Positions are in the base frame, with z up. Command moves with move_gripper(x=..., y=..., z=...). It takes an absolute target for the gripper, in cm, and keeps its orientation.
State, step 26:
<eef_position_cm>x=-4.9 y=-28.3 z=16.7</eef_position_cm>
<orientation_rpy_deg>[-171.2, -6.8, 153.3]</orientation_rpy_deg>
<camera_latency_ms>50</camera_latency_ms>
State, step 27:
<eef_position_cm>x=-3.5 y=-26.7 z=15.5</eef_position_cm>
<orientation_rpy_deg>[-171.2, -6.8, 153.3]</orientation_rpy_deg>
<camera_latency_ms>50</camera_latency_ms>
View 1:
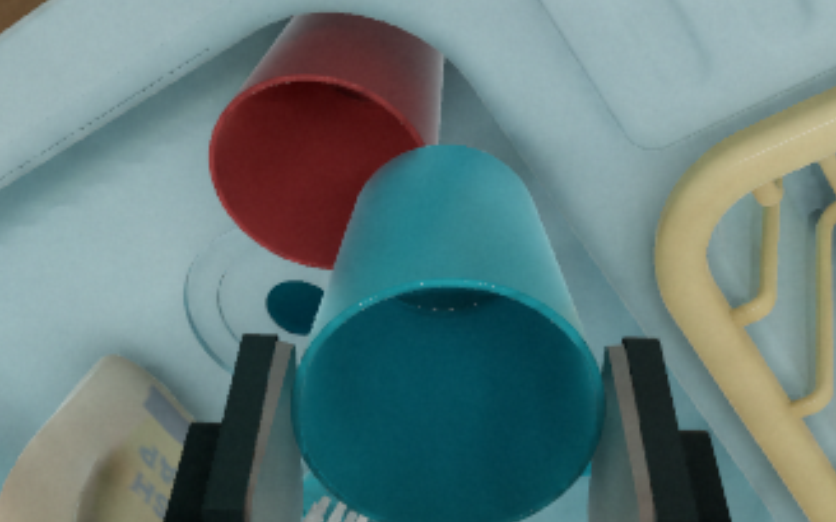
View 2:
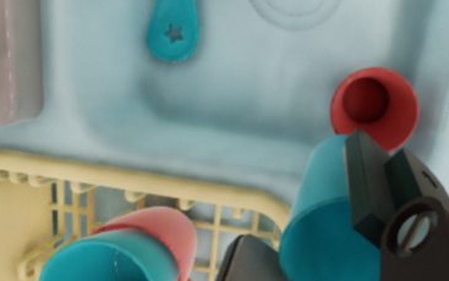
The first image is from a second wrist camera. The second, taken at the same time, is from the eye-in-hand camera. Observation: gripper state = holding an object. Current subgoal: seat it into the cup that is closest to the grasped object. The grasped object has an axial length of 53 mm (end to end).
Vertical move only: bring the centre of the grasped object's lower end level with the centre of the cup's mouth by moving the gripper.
move_gripper(x=-3.5, y=-26.7, z=13.7)
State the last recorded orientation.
[-171.2, -6.8, 153.3]
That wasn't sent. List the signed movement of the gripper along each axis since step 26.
x=1.4 y=1.6 z=-1.2
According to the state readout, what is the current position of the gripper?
x=-3.5 y=-26.7 z=15.5
